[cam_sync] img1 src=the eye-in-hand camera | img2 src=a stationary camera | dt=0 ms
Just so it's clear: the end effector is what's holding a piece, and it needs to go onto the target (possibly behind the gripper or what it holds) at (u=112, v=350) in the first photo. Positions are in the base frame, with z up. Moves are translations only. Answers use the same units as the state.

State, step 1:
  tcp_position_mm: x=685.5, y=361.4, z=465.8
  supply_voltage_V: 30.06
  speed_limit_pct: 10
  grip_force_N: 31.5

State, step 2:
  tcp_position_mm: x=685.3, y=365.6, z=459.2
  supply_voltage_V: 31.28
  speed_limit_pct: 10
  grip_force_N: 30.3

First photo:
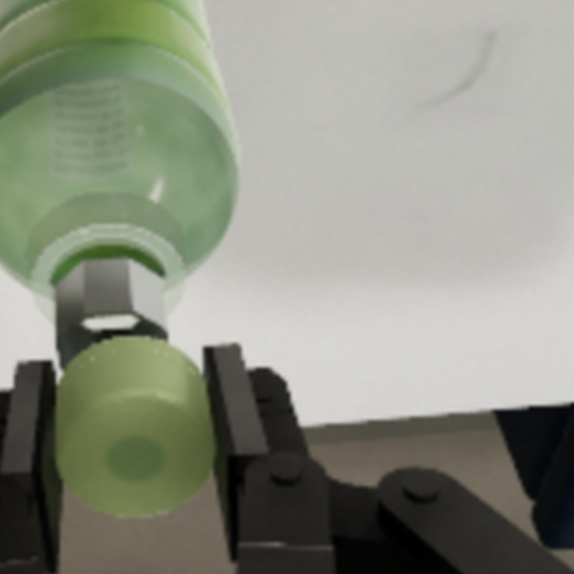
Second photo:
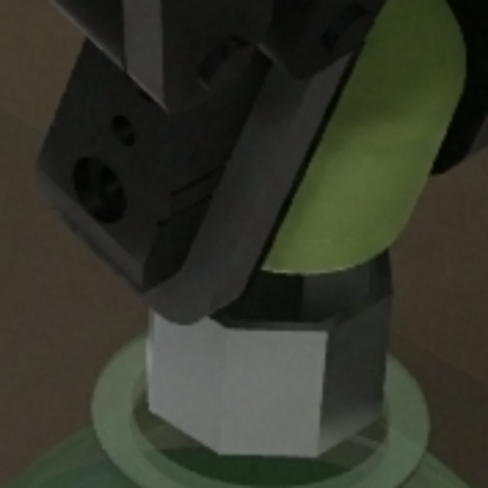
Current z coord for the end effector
459.2
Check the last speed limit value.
10%
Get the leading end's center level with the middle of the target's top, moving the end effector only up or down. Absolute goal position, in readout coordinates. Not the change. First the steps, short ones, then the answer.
Now at x=685.3, y=365.6, z=459.2
Move by x=0.0, y=0.0, z=-13.8
x: 685.3 + 0.0 = 685.3
y: 365.6 + 0.0 = 365.6
z: 459.2 - 13.8 = 445.4
Final answer: x=685.3, y=365.6, z=445.4
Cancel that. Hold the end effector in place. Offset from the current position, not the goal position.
x=0.0, y=0.0, z=0.0
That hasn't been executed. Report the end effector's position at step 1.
x=685.5, y=361.4, z=465.8
